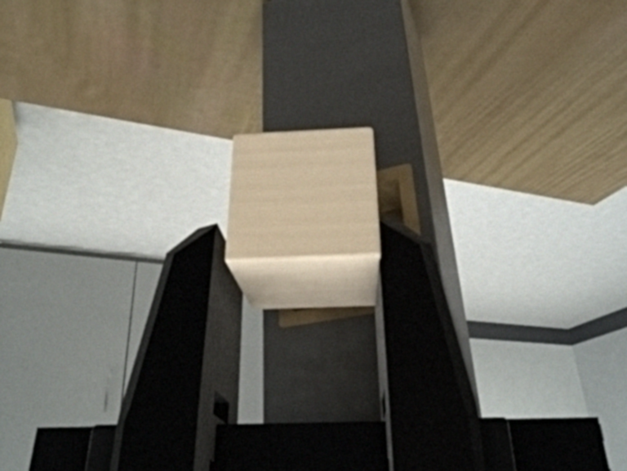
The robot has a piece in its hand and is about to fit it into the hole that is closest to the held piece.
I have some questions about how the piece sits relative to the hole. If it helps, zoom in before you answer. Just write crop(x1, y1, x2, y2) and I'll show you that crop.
crop(60, 50, 450, 440)
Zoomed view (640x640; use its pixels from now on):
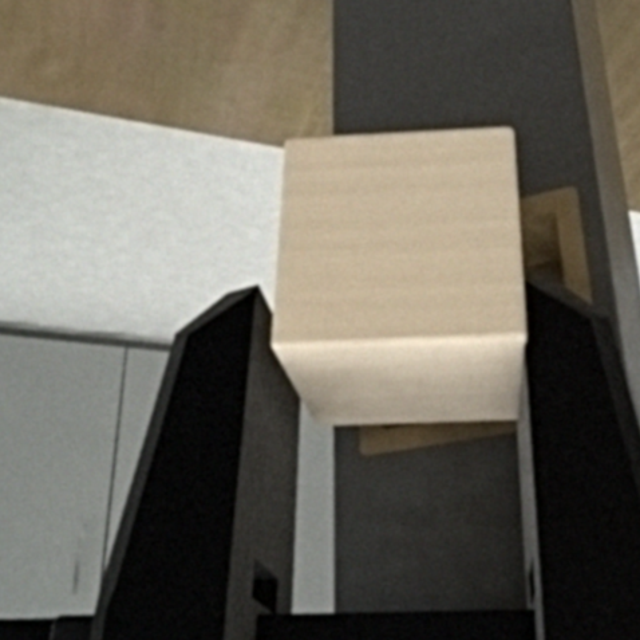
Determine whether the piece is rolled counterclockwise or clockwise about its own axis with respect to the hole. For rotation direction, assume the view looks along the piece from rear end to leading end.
clockwise
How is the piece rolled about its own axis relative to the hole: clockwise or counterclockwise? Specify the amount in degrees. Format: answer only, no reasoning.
2° clockwise
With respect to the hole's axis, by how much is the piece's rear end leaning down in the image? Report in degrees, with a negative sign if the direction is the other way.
-1
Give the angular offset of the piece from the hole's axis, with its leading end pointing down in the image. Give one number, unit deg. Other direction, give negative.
1
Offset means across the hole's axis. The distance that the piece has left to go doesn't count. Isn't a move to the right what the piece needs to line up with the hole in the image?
Yes
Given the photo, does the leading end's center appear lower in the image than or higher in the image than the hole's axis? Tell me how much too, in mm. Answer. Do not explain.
9 mm lower
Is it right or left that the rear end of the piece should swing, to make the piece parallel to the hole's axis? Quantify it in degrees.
18° left
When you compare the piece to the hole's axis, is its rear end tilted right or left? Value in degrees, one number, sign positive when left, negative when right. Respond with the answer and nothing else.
-18
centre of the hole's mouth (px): [469, 318]
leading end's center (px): [416, 329]
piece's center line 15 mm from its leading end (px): [407, 281]
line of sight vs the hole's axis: 30°
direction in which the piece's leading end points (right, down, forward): [0.08, 0.43, 0.90]
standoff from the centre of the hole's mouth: 18 mm
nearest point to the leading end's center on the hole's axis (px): [428, 271]
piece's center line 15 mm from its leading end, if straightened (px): [372, 286]
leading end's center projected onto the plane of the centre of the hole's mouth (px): [459, 371]
